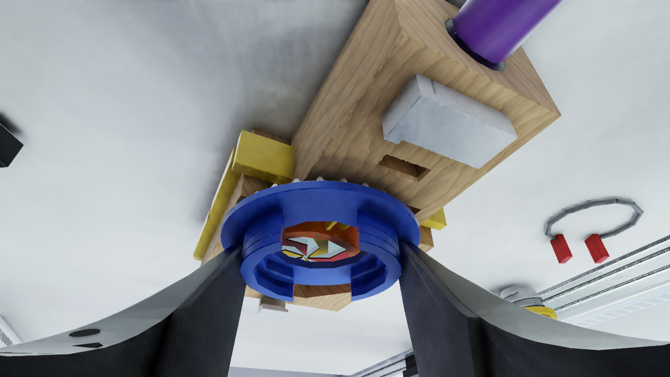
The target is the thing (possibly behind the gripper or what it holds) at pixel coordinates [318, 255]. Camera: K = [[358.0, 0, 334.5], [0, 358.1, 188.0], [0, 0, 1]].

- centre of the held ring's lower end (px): (321, 229)
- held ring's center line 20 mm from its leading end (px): (321, 274)
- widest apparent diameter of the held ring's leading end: 174 px
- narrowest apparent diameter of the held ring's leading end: 91 px
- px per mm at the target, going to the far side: 0.9
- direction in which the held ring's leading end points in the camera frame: [-0.02, -0.80, 0.61]
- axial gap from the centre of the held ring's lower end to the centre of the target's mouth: 1.4 mm
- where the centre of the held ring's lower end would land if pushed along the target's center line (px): (321, 226)

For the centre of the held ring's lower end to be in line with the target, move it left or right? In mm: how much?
left, 1.2 mm

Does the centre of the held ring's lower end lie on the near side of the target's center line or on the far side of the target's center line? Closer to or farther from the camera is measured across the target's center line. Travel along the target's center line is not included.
near side
